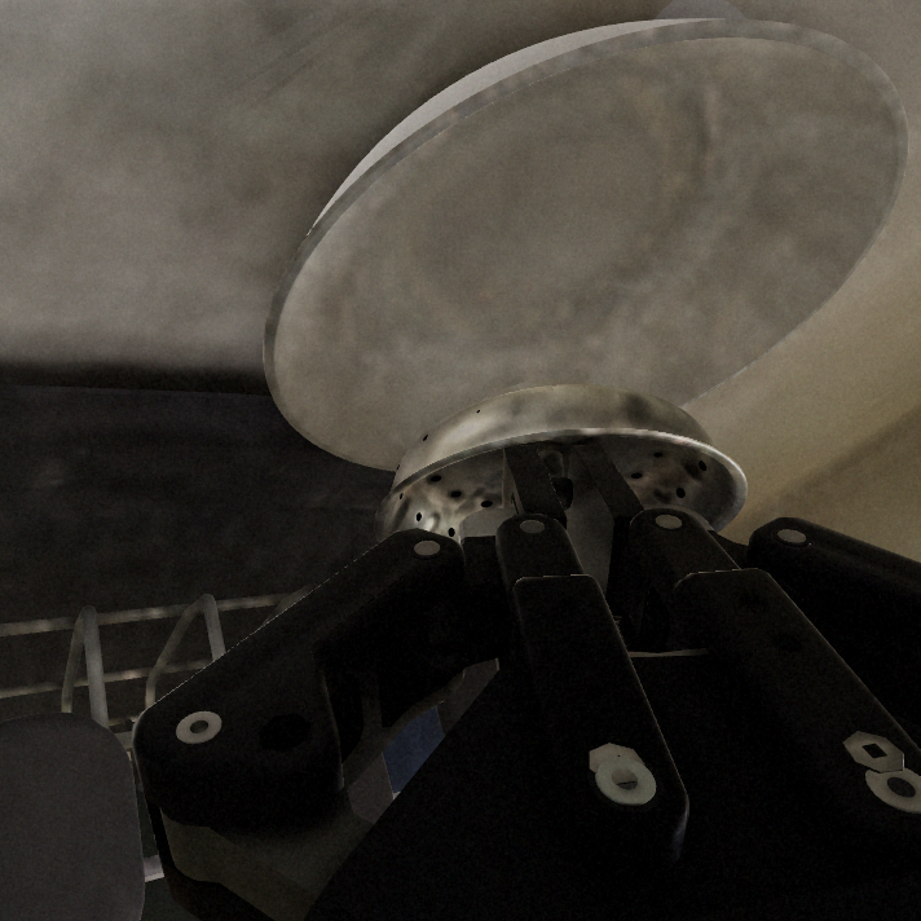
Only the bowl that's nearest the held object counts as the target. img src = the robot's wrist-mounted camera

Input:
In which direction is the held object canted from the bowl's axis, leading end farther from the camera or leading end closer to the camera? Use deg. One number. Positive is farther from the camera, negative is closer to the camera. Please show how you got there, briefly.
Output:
Leading end at (541, 425)
10 mm back along its center line: (546, 463)
If it were straight, that would be at (554, 462)
The difference has a component of 2.0 px closer to the camera
At about 1.63 px/mm, that's 2.0 / 1.63 = 1.2 mm
Its back end leans asin(1.2 / 10) = 7° that way, so its leading end points farther from the camera
=> 7

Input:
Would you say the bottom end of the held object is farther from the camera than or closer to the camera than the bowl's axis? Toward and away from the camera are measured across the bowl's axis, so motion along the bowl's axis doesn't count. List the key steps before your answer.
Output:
Leading end at (541, 425), bowl at (573, 325)
Gap along the axis ≈ 14.0 mm
Pushed straight in, it lands at (523, 376)
Its miss has a component of 28.0 px farther from the camera
Scale that way ≈ 2.14 px/mm
Offset = 28.0 / 2.14 = 13.1 mm
=> farther

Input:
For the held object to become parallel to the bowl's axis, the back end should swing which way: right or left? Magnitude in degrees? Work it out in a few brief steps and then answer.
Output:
Leading end at (541, 425)
10 mm back along its center line: (546, 463)
If it were straight, that would be at (554, 462)
The difference has a component of 8.0 px left
At about 4.41 px/mm, that's 8.0 / 4.41 = 1.8 mm
Its back end leans asin(1.8 / 10) = 10° that way, so its leading end points right
=> 10 degrees right
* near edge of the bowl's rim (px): (506, 96)
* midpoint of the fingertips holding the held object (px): (549, 484)
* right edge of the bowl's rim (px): (883, 196)
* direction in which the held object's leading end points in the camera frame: [-0.04, -0.90, 0.44]
